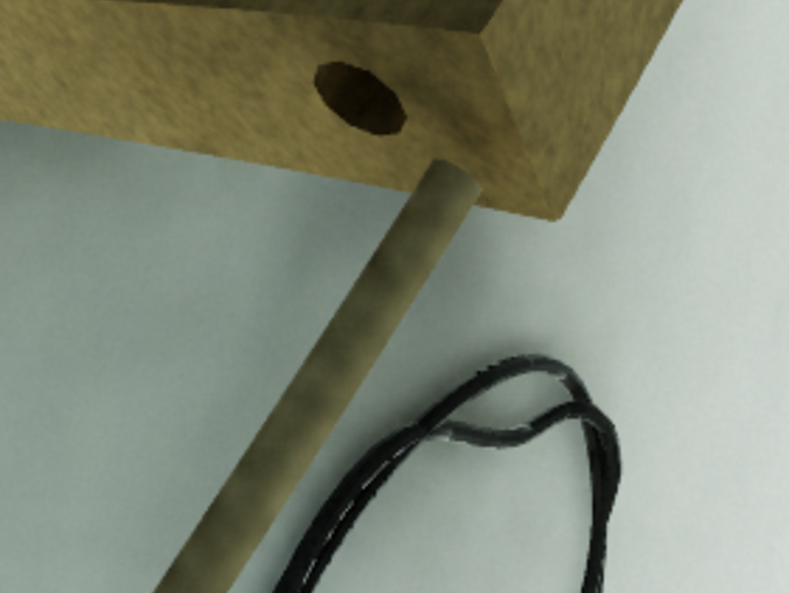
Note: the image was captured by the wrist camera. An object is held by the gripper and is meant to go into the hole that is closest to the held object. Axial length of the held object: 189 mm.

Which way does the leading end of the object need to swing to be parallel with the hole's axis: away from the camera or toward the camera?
Away
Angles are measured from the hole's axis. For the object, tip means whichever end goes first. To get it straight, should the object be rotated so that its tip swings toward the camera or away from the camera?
Away from the camera
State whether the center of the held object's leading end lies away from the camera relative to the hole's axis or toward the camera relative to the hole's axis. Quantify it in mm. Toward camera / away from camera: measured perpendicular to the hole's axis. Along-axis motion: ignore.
Toward, 5 mm
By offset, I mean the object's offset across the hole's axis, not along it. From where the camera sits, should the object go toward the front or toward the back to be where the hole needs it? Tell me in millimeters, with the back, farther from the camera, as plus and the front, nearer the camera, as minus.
+5 mm
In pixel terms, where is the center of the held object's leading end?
(457, 175)
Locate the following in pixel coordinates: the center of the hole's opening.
(359, 99)
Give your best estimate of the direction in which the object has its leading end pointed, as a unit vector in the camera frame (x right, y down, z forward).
[0.55, -0.84, 0.04]
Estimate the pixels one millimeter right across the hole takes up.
12.9
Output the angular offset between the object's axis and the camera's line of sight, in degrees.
74°
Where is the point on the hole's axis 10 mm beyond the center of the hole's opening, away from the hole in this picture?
(293, 192)
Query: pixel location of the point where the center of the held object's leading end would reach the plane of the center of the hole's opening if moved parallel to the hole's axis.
(479, 141)
